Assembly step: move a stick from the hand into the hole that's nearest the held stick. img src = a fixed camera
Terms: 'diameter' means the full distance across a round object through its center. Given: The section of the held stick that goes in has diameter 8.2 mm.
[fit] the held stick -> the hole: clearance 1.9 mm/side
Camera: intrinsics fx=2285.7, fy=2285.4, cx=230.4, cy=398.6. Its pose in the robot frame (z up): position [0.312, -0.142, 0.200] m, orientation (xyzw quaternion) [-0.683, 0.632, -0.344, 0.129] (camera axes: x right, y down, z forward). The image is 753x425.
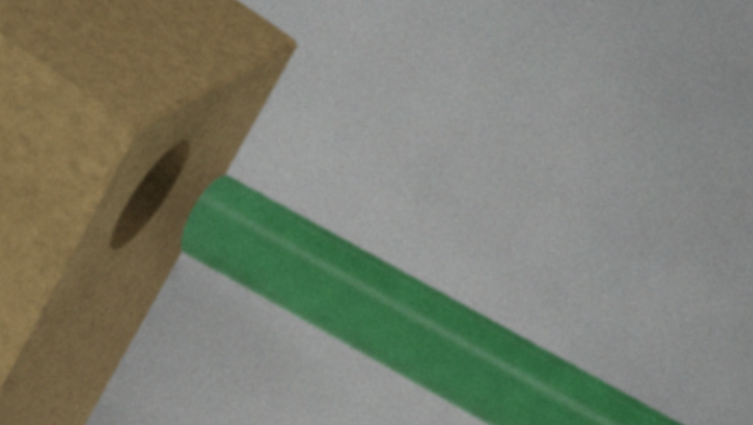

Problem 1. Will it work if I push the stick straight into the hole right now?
No. Tilt the stick's rear end 5° toward the bottom of the picture and 9° away from the viewer, pivoting on its leading end. Move the stick 1.5 mm toward the bottom of the picture and 2.3 mm away from the viewer. Then slide it straight in.

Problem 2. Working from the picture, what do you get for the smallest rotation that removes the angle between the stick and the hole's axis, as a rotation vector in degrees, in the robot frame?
[8, -6, 3]

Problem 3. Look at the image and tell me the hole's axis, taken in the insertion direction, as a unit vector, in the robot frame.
[0.57, 0.82, 0.00]

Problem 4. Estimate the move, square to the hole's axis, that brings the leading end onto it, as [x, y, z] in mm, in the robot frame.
[0.5, -0.4, -2.7]

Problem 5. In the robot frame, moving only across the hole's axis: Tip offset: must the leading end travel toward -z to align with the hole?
yes
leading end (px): (207, 215)
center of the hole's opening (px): (150, 195)
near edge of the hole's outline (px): (137, 186)
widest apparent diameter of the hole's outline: 132 px
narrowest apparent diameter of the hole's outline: 30 px
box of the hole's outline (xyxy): [110, 140, 189, 249]
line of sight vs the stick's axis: 70°
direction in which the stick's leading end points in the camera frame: [-0.82, -0.49, 0.30]
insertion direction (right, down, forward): [-0.80, -0.58, 0.15]
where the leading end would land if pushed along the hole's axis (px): (154, 178)
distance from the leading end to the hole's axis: 2.8 mm
